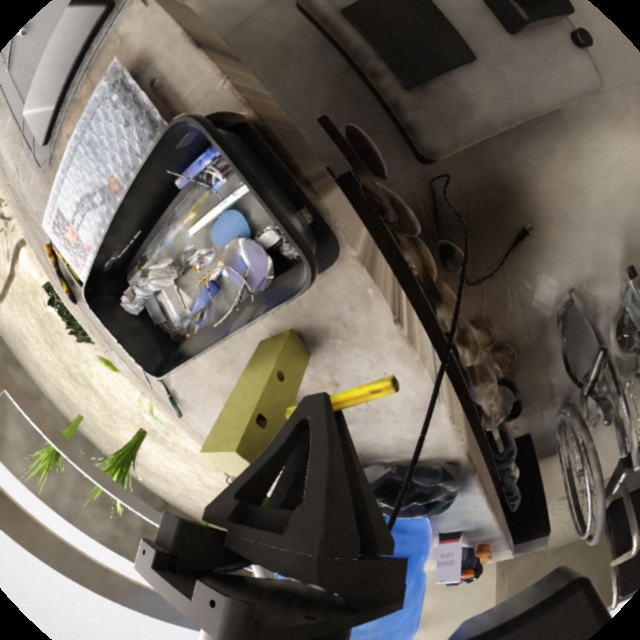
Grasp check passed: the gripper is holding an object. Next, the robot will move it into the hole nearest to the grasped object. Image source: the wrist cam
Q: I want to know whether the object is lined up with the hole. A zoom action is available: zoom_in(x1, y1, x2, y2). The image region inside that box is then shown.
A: zoom_in(240, 370, 340, 470)
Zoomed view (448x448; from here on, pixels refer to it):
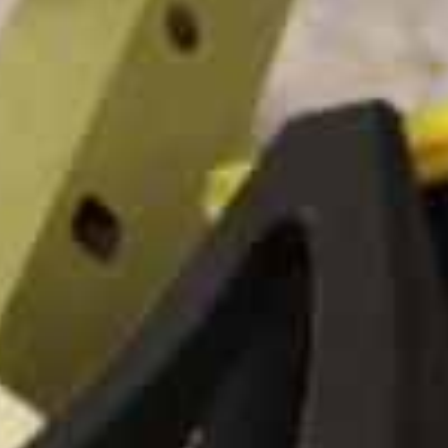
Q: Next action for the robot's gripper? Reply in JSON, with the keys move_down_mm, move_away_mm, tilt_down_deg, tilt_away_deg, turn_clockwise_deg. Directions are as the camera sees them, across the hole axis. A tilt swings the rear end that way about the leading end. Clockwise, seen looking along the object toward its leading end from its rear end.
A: {"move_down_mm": 0.5, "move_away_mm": -0.2, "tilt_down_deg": 4, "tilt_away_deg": 1, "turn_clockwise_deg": 0}
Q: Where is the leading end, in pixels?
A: (220, 204)
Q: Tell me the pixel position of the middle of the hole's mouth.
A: (96, 229)
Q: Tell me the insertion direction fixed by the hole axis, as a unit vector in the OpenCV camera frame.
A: [-0.83, 0.33, 0.45]
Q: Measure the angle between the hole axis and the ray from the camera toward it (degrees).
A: 46°
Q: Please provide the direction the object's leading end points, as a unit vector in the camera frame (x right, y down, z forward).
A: [-0.81, 0.39, 0.44]
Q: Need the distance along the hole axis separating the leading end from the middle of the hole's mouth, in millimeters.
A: 20.8 mm
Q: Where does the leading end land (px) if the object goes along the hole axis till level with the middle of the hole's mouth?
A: (96, 225)
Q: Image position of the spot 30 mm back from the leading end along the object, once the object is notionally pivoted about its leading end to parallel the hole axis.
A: (437, 161)
